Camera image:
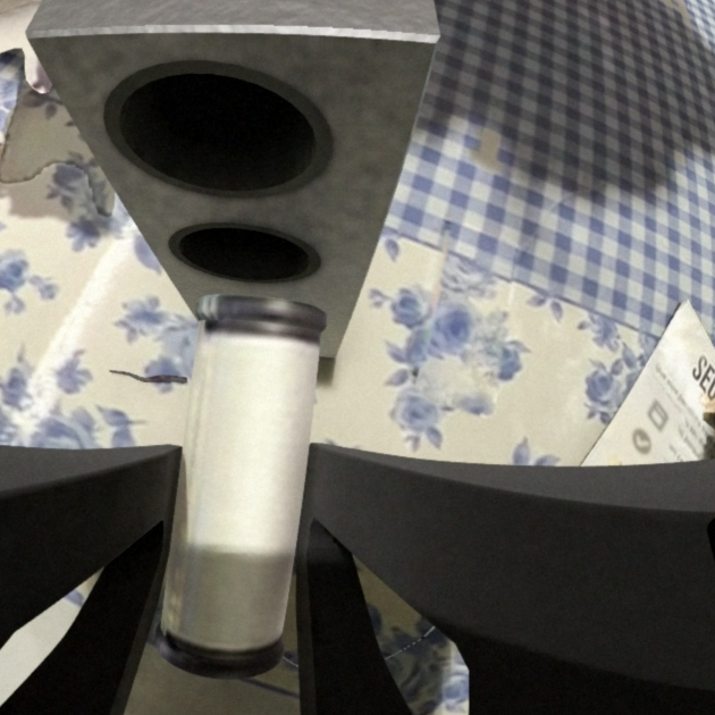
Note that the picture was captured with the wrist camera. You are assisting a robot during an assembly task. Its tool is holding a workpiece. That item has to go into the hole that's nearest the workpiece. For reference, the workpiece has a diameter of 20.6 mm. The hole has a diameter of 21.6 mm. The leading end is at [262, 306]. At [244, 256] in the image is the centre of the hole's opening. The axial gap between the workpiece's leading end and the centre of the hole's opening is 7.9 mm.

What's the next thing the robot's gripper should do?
Swing the workpiece's tail end 9° toward the camera, pivoting on its leading end. Shift the workpiece 4.0 mm left. Then push it straight in.
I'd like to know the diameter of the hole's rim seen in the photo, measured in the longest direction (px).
132
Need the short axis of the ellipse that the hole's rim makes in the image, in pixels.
49
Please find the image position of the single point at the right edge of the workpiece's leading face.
[327, 312]
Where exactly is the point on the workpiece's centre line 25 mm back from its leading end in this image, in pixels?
[244, 462]
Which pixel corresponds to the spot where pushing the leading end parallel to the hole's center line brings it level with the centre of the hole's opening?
[267, 260]
